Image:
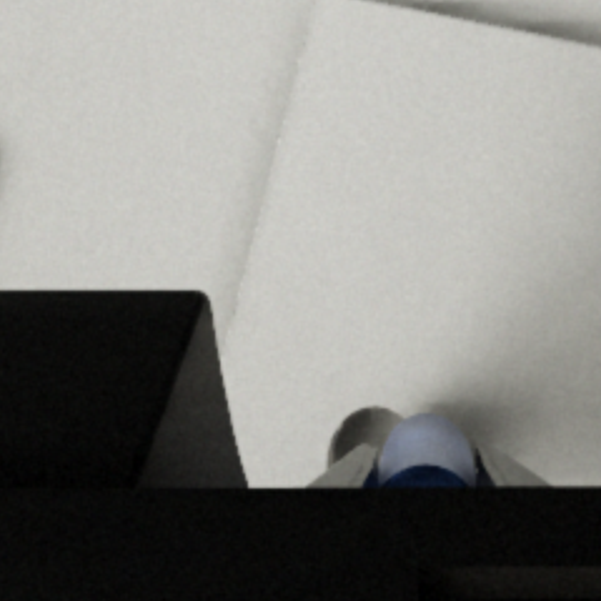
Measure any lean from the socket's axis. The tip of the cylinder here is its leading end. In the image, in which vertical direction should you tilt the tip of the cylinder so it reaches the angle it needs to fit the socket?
Down
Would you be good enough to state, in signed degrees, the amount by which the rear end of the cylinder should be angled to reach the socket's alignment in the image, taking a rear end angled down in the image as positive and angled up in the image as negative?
-3°
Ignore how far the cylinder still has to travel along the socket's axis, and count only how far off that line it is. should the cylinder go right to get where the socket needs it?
no
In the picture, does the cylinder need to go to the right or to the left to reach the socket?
It needs to go to the left.
